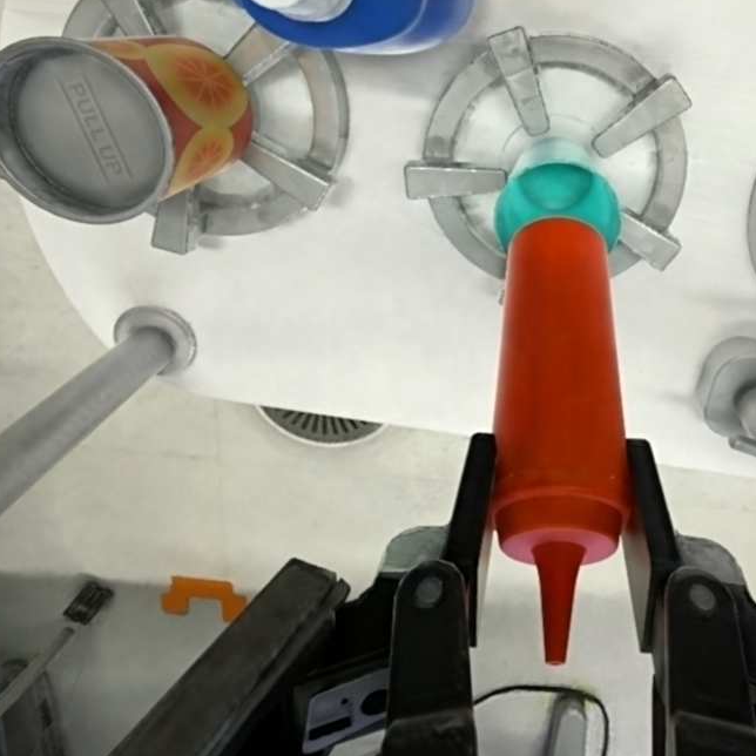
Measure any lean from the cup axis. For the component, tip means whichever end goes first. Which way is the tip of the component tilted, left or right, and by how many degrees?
Right, 2 degrees
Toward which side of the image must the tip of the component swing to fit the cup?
Left
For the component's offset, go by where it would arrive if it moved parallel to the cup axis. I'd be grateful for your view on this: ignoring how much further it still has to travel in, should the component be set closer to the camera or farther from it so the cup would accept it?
closer
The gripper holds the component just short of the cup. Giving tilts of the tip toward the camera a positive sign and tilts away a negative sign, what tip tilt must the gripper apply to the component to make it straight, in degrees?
-22°
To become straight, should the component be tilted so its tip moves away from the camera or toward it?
It should be tilted so its tip moves away from the camera.
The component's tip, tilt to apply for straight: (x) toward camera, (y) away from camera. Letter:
y
